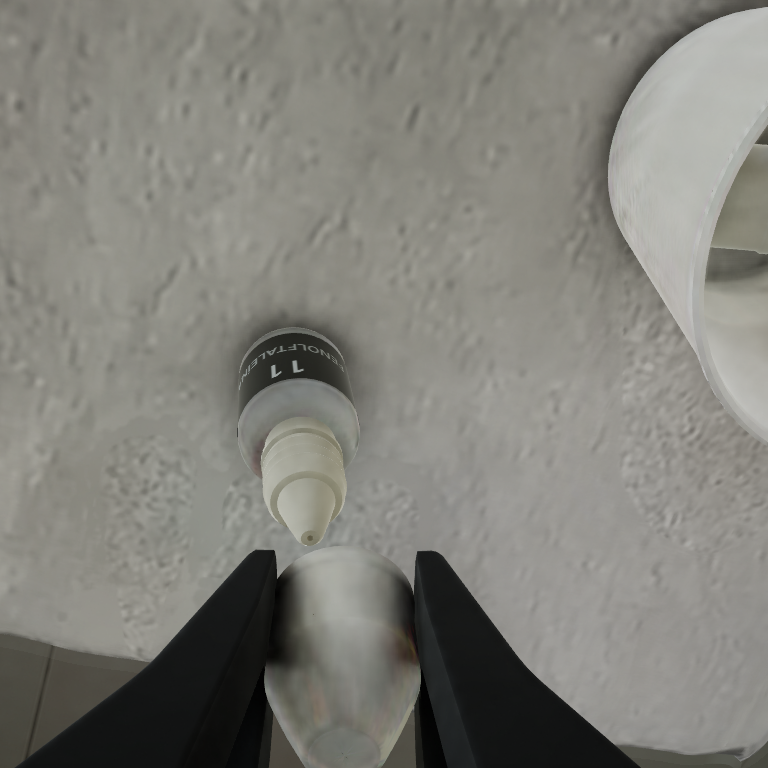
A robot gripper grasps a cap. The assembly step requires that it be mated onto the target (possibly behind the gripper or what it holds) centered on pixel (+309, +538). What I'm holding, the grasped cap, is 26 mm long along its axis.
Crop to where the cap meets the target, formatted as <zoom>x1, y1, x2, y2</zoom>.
<zoom>190, 388, 570, 768</zoom>
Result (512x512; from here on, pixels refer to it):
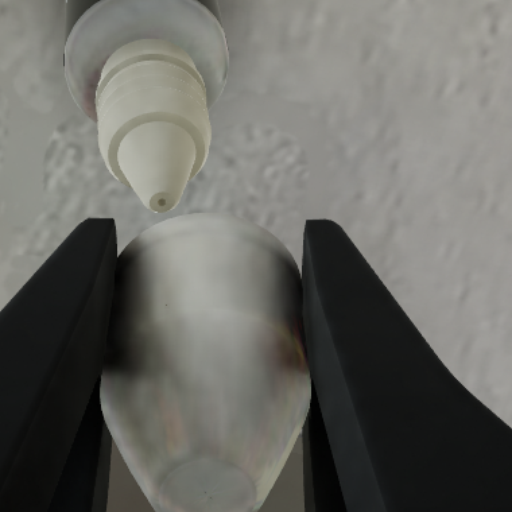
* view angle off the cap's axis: 37 deg
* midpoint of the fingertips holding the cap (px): x=210, y=266
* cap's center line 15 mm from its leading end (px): x=206, y=400
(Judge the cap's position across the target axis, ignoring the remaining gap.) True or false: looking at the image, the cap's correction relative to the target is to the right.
False
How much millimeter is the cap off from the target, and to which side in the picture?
3.8 mm to the right
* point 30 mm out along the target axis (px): x=172, y=410
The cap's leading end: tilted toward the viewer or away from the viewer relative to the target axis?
away
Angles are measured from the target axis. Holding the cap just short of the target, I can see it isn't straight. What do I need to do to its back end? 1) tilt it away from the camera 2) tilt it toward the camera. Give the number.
1
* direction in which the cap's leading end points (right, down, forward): [-0.05, -0.38, 0.92]
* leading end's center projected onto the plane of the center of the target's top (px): x=195, y=200
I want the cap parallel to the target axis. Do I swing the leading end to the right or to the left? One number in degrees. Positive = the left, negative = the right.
3
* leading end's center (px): x=204, y=293
